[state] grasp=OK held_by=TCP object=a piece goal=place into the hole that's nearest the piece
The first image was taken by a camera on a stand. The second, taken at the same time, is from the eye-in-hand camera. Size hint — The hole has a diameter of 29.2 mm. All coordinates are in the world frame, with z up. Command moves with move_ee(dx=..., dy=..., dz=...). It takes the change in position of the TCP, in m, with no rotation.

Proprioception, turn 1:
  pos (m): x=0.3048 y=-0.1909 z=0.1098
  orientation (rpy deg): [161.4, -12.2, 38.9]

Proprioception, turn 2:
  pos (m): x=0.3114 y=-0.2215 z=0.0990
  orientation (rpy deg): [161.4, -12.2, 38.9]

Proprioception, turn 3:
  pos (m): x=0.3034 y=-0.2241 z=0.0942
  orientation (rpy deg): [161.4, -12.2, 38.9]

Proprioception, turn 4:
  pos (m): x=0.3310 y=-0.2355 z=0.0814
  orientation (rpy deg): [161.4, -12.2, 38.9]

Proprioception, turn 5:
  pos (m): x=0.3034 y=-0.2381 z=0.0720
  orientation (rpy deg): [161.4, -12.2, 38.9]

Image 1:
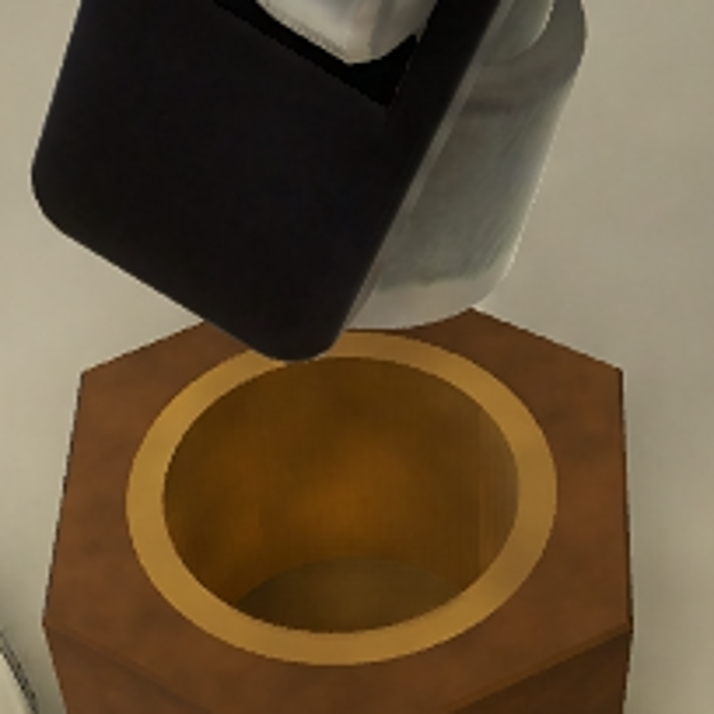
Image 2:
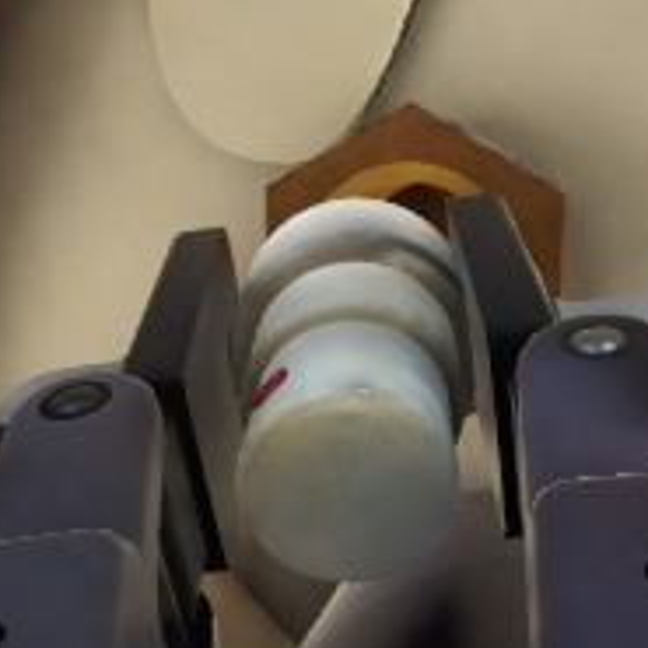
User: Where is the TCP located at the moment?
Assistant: x=0.3034 y=-0.2381 z=0.0720

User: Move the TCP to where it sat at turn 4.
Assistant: move_ee(dx=0.0276, dy=0.0026, dz=0.0094)
